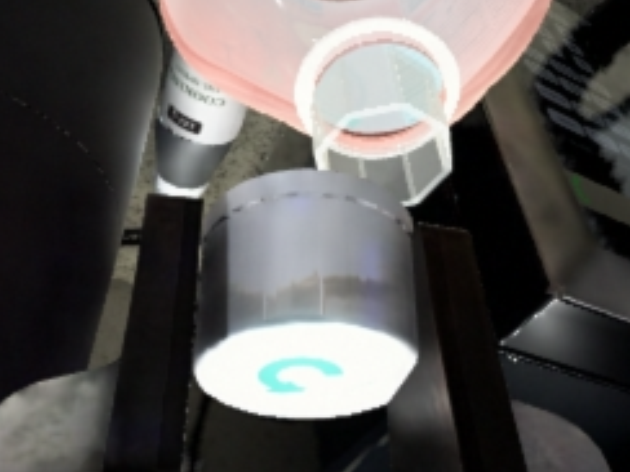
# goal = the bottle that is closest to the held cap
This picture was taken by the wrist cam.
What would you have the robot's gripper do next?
Swing the held cap's back end 3 degrees to the right and 7 degrees nearer to the camera, pivoting on its leading end. Move the held cap 13 mm to the right and 6 mm further from the camera. Then guide it straight on.
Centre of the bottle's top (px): (383, 161)
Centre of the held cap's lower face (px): (308, 236)
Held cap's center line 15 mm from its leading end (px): (309, 325)
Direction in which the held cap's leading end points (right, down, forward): [-0.01, -0.83, 0.56]

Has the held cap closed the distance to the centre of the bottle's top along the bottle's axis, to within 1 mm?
No
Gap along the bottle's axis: 22 mm
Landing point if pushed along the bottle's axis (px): (303, 143)
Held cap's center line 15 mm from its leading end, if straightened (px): (313, 316)
